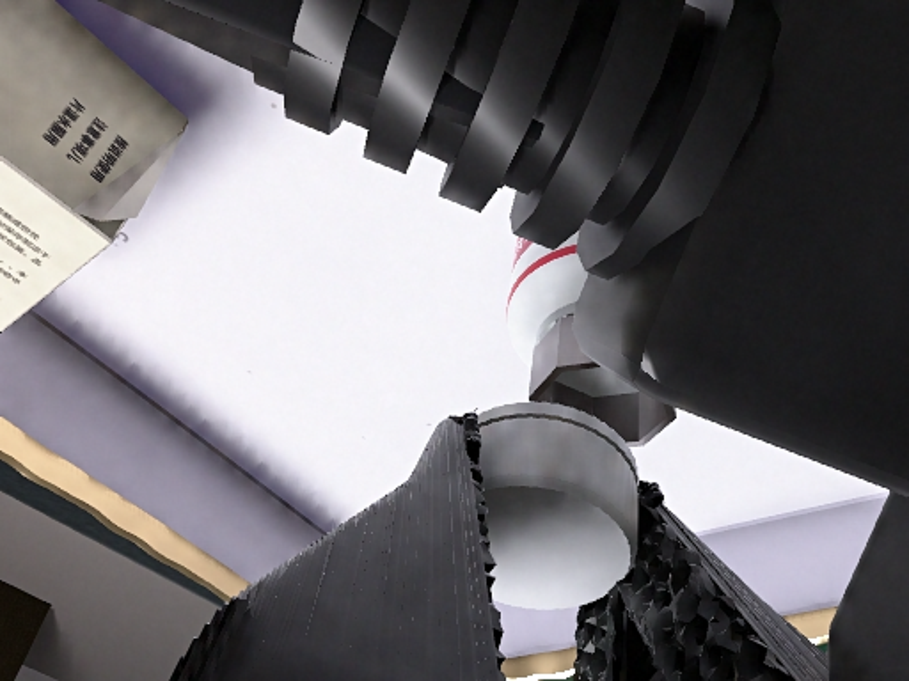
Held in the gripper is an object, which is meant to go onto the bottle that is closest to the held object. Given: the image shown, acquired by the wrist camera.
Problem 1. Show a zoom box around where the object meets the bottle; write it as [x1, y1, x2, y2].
[360, 281, 760, 681]
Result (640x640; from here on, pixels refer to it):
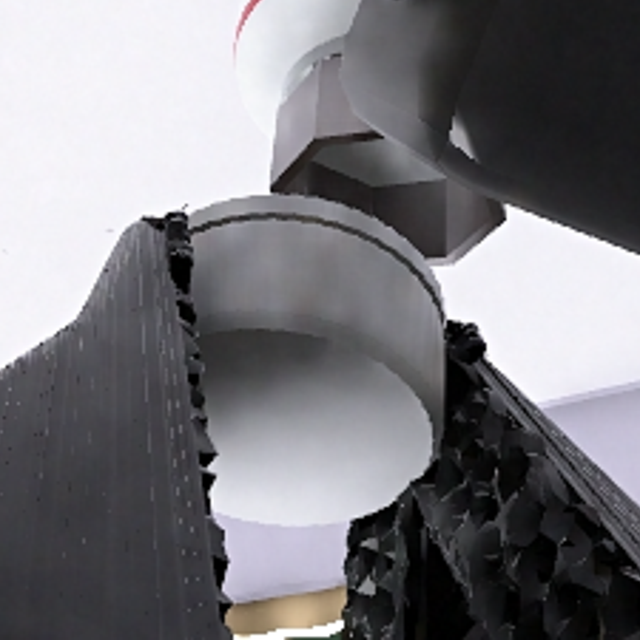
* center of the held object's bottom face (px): (286, 305)
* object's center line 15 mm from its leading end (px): (274, 431)
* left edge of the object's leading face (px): (133, 292)
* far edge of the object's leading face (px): (283, 404)
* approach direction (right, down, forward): [0.14, -0.73, 0.67]
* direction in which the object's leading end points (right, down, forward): [0.15, -0.62, 0.77]
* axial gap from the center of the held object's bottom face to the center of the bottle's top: 0.015 m
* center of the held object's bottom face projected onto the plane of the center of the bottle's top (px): (298, 184)
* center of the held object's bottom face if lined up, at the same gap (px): (382, 325)
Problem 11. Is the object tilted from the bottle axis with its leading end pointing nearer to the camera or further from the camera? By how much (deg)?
further, 8°
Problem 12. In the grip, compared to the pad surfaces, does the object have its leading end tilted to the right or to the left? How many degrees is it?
0°
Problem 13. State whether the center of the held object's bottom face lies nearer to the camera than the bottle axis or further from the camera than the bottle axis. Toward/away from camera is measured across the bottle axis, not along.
nearer
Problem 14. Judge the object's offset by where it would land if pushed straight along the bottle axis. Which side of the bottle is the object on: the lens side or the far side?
the lens side
